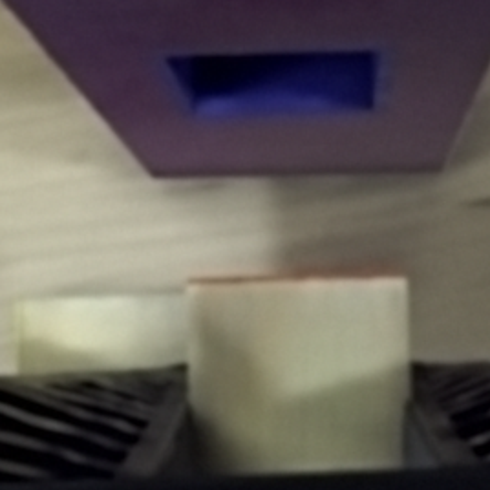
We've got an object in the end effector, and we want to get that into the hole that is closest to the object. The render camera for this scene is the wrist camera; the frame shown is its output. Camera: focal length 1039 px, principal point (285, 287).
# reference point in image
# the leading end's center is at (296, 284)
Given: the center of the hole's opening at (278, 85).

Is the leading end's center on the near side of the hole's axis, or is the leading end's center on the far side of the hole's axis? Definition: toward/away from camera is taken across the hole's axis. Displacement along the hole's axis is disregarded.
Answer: near side
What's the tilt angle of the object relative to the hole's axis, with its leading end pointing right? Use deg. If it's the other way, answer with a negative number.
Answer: -0.9
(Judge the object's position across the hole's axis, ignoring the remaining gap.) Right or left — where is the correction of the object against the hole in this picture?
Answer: Left
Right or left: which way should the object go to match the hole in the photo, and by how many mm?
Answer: Left, 2.2 mm
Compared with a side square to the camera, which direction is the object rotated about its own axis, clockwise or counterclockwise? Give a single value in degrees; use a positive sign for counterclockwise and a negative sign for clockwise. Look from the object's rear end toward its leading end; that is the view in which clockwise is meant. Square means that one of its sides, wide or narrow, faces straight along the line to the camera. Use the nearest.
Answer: -0.3
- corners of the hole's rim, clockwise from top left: (164, 56), (381, 50), (374, 110), (194, 115)
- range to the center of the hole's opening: 16.0 cm
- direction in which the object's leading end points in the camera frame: [-0.03, -1.00, 0.09]
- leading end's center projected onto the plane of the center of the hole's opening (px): (293, 78)
